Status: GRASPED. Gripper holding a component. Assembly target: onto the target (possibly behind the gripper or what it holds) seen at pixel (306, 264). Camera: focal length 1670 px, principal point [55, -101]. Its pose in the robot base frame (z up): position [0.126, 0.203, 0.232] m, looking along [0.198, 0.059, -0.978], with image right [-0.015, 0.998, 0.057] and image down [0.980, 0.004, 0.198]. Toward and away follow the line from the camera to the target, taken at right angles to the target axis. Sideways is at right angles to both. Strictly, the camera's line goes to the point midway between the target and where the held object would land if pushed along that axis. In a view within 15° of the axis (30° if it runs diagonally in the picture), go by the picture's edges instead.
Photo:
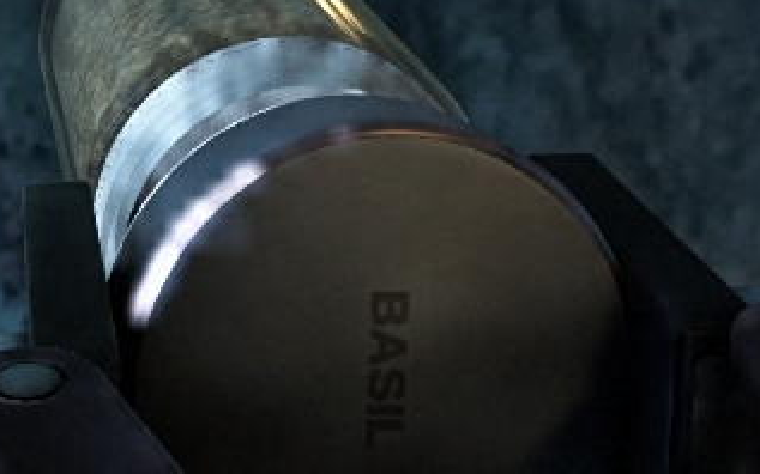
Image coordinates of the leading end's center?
[340, 334]

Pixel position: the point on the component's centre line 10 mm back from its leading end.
[370, 375]

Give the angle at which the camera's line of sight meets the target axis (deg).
26

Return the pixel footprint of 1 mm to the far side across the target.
9.3

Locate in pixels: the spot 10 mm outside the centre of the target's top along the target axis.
[328, 308]

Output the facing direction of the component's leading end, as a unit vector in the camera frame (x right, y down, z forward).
[-0.09, -0.09, 0.99]

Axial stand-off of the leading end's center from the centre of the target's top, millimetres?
14.3 mm

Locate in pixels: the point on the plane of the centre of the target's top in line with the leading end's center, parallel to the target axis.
[308, 269]

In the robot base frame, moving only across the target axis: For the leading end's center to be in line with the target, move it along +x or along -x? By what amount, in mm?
0.5 mm -x

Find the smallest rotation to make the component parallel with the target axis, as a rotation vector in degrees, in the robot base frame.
[2, 6, 0]

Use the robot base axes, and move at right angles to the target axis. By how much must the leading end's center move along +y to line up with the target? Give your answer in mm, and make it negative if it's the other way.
-0.2

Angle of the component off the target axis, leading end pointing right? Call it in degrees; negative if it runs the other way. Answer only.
-4

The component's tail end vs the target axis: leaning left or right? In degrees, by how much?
4° right

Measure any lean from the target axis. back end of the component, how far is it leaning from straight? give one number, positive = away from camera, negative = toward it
-5°

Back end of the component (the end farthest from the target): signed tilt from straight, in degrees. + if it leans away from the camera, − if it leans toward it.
-5°

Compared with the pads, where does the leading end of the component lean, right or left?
Left

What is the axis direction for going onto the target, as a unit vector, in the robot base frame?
[0.00, 0.00, -1.00]

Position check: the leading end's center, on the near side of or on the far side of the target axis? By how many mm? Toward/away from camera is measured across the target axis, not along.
0.5 mm to the far side

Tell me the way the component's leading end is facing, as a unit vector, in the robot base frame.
[0.11, -0.03, -0.99]
